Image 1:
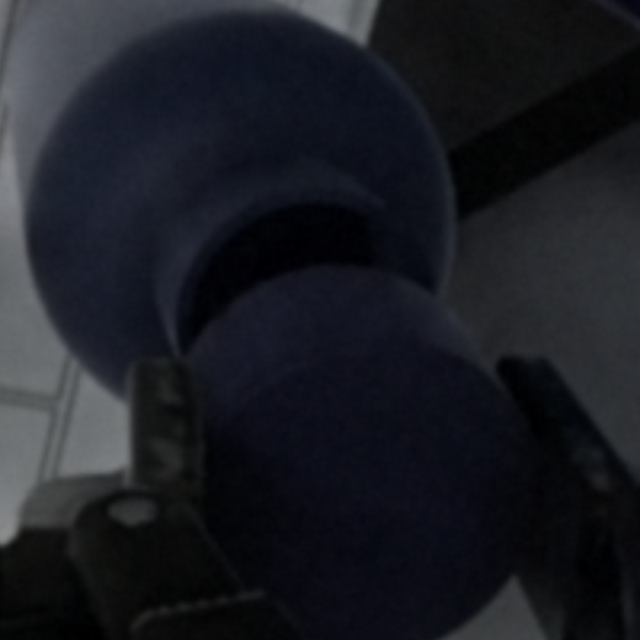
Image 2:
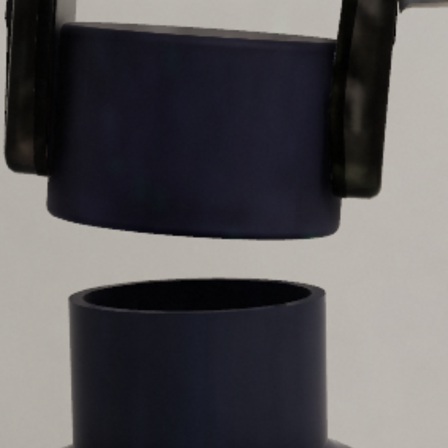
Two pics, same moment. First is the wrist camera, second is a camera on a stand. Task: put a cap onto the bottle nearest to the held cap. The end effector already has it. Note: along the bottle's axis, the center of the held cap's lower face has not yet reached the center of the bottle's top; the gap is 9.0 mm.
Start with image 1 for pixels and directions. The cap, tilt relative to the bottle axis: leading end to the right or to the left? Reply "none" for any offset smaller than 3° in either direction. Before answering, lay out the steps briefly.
Leading end at (329, 416)
20 mm back along its center line: (354, 486)
If it were straight, that would be at (369, 482)
The difference has a component of 14.7 px to the left
At about 8.12 px/mm, that's 14.7 / 8.12 = 1.8 mm
Its back end leans asin(1.8 / 20) = 5° that way, so its leading end points to the right
Final answer: right

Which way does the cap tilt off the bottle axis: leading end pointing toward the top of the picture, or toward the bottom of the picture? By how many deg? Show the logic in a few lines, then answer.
Leading end at (329, 416)
20 mm back along its center line: (354, 486)
If it were straight, that would be at (369, 482)
The difference has a component of 3.6 px toward the bottom of the picture
At about 7.64 px/mm, that's 3.6 / 7.64 = 0.5 mm
Its back end leans asin(0.5 / 20) = 1° that way, so its leading end points toward the top of the picture
Final answer: 1° up

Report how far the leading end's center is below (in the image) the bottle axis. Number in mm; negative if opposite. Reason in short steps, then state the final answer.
Leading end at (329, 416), bottle at (308, 320)
Gap along the axis ≈ 9.0 mm
Pushed straight on, it lands at (313, 390)
Its miss has a component of 70.8 px toward the bottom of the picture
Scale that way ≈ 6.92 px/mm
Offset = 70.8 / 6.92 = 10.2 mm
Final answer: 10.2
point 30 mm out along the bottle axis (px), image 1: (368, 406)
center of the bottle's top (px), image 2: (196, 294)
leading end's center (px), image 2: (192, 223)
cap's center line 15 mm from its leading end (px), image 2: (199, 119)
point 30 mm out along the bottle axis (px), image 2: (192, 81)
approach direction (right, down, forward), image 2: [0.03, 0.98, 0.19]
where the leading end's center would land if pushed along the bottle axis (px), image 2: (193, 285)
